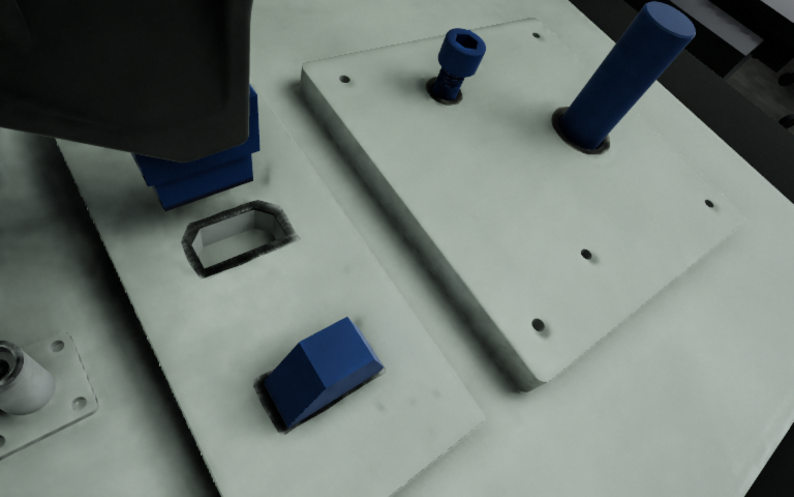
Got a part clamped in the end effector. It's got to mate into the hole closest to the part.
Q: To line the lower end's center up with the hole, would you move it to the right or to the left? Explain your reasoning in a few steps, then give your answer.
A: Lower end at [201, 179], hole at [237, 233]
Gap along the axis ≈ 10.6 mm
Pushed straight in, it lands at [205, 209]
Its miss has a component of 29.5 px to the left
Scale that way ≈ 4.77 px/mm
Offset = 29.5 / 4.77 = 6.2 mm
=> right

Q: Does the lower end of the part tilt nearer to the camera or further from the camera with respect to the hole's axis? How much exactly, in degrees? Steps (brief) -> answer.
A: If it were straight, the part would be seen about 39° from end-on
It's seen about 37° from end-on
Its back end leans 39 - 37 = 2° nearer to the camera, so its lower end points further from the camera
=> further, 2 degrees

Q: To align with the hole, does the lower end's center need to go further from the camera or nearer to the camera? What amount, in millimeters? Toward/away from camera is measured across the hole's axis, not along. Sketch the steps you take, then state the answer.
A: Lower end at [201, 179], hole at [237, 233]
Gap along the axis ≈ 10.6 mm
Pushed straight in, it lands at [205, 209]
Its miss has a component of 26.6 px further from the camera
Scale that way ≈ 3.71 px/mm
Offset = 26.6 / 3.71 = 7.2 mm
=> nearer, 7.2 mm

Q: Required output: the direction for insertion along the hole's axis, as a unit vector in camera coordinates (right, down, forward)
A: [-0.26, 0.51, 0.82]

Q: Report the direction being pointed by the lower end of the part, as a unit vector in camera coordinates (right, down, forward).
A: [-0.22, 0.48, 0.85]

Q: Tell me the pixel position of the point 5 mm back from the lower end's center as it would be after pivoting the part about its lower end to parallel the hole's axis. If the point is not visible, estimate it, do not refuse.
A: [199, 162]
